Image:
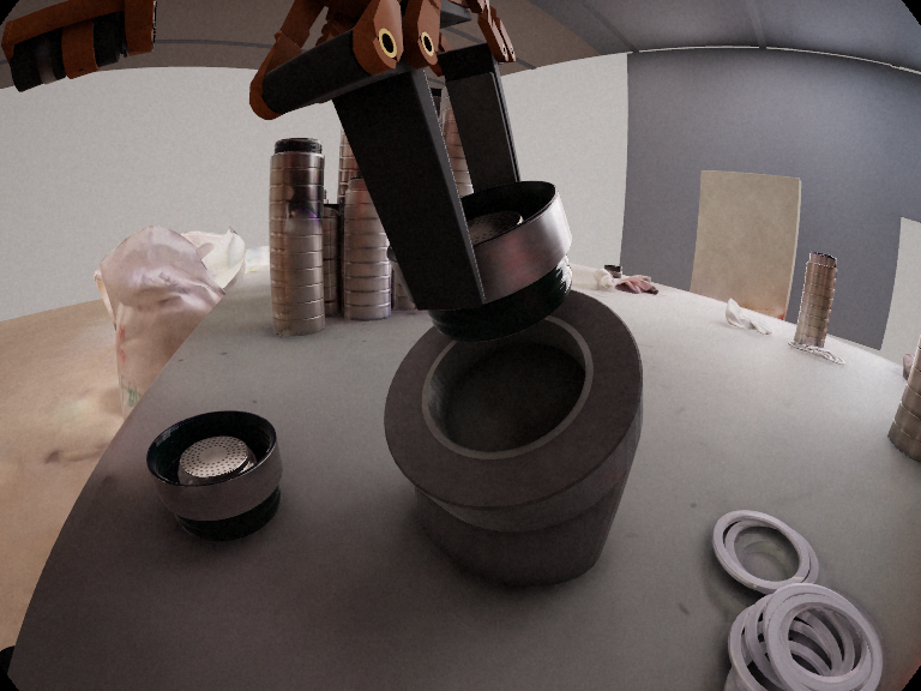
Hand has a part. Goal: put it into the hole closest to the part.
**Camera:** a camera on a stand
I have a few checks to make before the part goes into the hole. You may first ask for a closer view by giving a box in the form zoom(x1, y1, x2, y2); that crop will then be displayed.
zoom(320, 180, 670, 530)
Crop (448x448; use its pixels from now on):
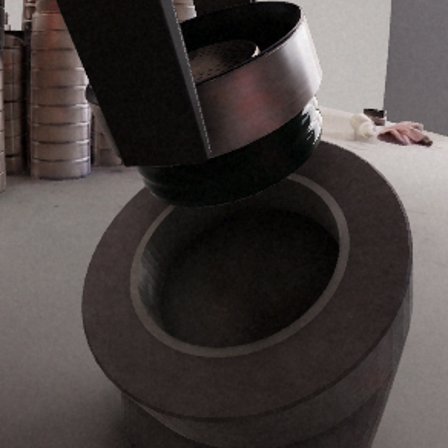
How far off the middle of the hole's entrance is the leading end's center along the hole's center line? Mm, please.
10 mm
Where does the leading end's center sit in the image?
[232, 148]
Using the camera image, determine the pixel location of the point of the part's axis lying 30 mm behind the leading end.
[199, 66]
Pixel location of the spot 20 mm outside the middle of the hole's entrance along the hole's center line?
[211, 206]
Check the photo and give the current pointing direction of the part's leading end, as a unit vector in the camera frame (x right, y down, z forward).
[0.37, 0.76, 0.54]
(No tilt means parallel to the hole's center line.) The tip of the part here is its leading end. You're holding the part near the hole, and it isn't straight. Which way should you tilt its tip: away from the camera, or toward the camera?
away
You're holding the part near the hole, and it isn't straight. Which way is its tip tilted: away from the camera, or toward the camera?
toward
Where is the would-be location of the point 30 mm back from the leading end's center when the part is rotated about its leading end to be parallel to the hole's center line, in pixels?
[199, 73]
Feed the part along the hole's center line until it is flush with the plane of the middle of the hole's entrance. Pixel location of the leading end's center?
[241, 169]
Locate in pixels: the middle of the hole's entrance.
[233, 251]
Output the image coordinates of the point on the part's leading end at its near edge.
[257, 194]
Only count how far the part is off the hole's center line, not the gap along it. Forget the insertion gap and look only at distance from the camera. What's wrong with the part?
Too far from the camera.
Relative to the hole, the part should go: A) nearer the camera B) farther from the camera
A
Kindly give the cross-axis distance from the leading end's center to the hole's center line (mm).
34 mm
